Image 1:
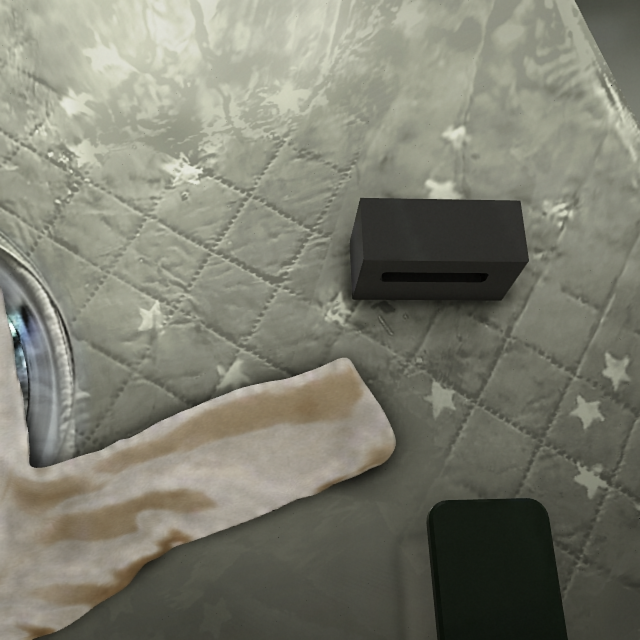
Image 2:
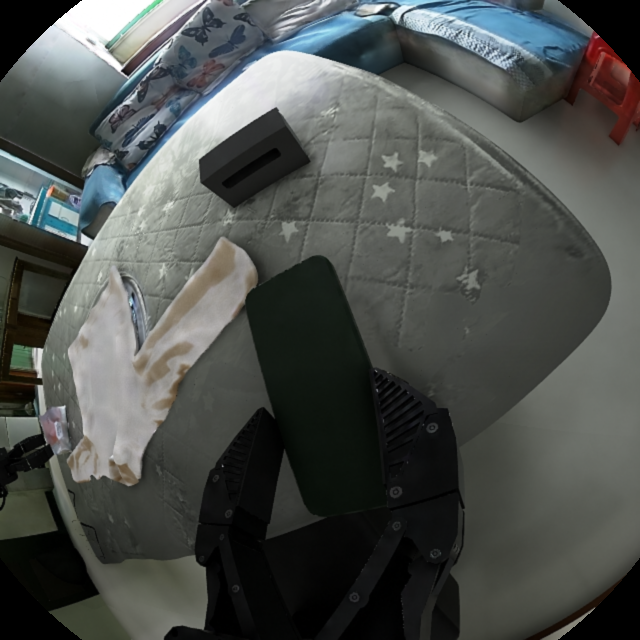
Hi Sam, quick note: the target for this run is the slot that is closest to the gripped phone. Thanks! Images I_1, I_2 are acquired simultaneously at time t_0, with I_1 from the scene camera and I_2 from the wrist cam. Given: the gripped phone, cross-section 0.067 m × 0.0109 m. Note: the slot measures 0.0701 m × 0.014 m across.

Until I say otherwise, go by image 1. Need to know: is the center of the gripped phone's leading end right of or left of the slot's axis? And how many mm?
right, 17.1 mm

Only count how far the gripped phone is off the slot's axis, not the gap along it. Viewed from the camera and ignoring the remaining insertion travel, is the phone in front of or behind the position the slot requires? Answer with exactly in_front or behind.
in_front

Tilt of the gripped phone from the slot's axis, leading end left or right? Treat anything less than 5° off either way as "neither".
neither
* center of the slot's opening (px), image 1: (434, 277)
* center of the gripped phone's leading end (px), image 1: (485, 500)
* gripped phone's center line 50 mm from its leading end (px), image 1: (497, 595)
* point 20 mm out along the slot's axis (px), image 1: (436, 305)
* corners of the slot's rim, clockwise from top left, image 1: (382, 272), (489, 273), (484, 282), (379, 281)
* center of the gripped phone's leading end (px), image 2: (283, 274)
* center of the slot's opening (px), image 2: (250, 168)
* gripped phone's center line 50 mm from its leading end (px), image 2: (304, 343)
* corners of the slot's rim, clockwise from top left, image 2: (220, 183), (275, 146), (282, 155), (228, 189)
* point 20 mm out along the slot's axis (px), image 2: (253, 180)
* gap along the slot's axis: 148.1 mm
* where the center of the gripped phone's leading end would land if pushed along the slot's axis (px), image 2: (247, 149)
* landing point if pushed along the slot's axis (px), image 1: (459, 261)

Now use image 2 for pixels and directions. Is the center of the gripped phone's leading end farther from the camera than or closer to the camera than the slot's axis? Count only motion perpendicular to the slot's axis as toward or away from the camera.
closer
